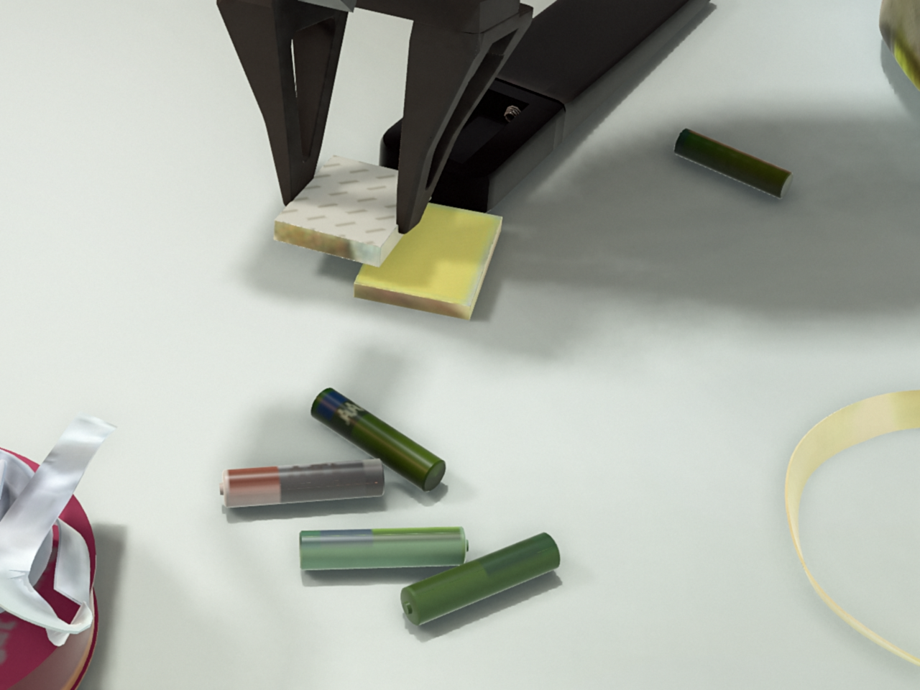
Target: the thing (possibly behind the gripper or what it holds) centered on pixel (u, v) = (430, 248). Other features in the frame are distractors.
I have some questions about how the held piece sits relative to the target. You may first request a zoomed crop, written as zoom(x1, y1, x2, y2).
zoom(160, 0, 640, 480)
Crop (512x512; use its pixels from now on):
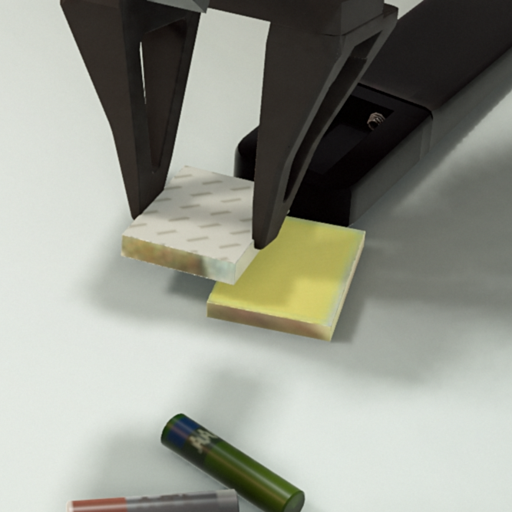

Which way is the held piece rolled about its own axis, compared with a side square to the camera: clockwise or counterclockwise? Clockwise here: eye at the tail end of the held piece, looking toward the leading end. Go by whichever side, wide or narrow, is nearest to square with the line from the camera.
clockwise

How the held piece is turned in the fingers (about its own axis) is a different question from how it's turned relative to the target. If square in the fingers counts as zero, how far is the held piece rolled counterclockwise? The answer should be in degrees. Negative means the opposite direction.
1

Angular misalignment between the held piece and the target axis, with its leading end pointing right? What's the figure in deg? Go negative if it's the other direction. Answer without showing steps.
-1

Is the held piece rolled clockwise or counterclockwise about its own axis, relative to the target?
clockwise

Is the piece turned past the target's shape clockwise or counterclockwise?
clockwise

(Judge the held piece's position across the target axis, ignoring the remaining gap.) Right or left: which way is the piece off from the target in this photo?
It's off to the left.

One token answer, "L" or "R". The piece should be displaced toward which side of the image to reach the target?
R

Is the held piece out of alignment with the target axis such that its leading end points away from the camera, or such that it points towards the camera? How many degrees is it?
6° towards

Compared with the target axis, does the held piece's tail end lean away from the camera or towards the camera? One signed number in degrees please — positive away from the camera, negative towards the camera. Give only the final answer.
6

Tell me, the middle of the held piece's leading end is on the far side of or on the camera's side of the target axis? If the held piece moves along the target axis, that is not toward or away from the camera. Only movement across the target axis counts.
far side

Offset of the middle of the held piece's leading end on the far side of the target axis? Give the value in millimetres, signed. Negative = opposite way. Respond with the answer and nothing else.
9
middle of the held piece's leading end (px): (207, 233)
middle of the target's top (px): (288, 265)
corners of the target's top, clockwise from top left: (248, 209), (365, 231), (332, 325), (207, 300)
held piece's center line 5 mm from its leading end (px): (208, 219)
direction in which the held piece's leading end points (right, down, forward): [-0.10, 0.82, 0.56]
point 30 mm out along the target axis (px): (295, 183)
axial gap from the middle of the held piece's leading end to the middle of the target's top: 4 mm
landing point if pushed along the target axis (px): (207, 242)
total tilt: 6°
